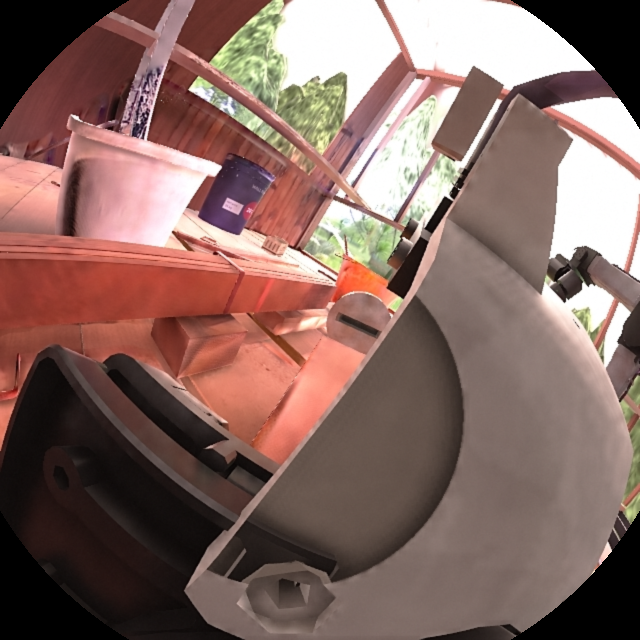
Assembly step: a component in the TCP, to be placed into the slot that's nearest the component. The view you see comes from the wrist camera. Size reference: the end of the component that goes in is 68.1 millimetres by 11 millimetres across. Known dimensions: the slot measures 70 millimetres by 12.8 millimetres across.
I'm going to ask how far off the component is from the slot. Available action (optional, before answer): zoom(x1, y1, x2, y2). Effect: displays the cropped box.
zoom(290, 270, 420, 400)
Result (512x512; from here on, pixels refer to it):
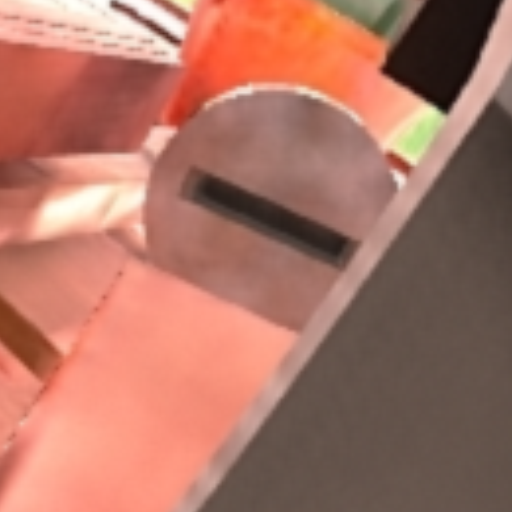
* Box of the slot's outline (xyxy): [189, 172, 353, 268]
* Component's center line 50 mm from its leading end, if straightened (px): (231,407)
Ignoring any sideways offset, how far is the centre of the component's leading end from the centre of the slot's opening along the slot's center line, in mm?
Can't tell exactly when looking along the axis: about 146 to 190 mm. A side view would help.
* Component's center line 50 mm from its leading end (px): (220,419)
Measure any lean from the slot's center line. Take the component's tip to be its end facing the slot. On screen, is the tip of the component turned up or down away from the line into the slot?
up
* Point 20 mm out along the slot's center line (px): (271,231)
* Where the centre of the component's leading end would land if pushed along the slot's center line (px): (261,196)
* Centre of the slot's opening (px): (272,220)
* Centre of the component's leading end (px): (243,329)
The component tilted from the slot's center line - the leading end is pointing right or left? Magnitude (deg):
Right, 2.6 degrees
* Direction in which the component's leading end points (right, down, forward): [0.21, -0.26, 0.94]
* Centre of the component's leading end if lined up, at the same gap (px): (259,367)
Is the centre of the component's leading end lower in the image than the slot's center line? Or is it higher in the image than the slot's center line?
Higher
